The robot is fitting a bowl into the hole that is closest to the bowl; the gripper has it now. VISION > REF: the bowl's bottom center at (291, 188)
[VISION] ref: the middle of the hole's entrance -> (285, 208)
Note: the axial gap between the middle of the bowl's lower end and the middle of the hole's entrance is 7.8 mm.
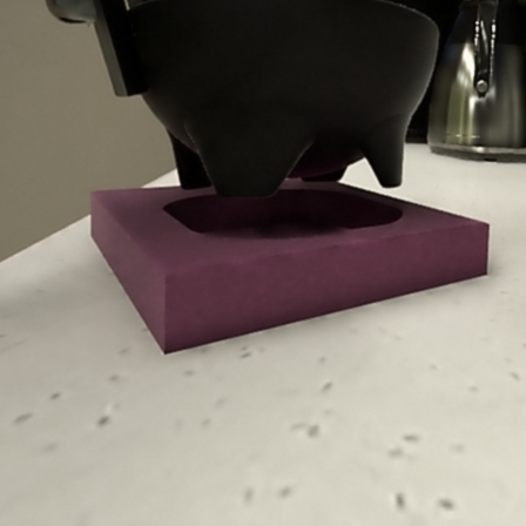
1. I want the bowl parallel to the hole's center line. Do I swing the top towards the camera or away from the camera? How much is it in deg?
towards, 6°

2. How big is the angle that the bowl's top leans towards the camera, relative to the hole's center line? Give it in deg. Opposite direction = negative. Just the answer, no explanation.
-6

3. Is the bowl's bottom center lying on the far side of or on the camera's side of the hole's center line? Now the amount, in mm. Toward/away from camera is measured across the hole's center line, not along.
Can't tell exactly from this view: somewhere between 3.0 mm to the camera's side and 7.0 mm to the far side. I'd look again from closer, or from another side.

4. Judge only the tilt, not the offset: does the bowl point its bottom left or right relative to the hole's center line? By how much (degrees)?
right, 2°

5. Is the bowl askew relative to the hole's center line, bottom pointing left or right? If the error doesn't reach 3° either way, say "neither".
neither

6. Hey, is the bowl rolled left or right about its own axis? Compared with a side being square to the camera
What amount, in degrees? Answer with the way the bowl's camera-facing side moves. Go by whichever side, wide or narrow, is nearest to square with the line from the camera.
right, 24°

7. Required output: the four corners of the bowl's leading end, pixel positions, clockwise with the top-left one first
(173, 188), (328, 180), (418, 187), (229, 200)

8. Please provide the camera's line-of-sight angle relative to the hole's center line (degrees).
78°

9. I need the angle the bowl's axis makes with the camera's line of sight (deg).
86°

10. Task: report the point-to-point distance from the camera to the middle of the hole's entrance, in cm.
21.3 cm

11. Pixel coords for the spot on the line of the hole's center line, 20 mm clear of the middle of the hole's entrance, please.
(286, 158)

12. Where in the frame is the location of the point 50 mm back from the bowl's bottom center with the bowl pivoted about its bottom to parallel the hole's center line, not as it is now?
(294, 63)

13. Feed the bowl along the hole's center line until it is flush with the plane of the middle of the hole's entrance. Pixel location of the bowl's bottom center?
(290, 206)
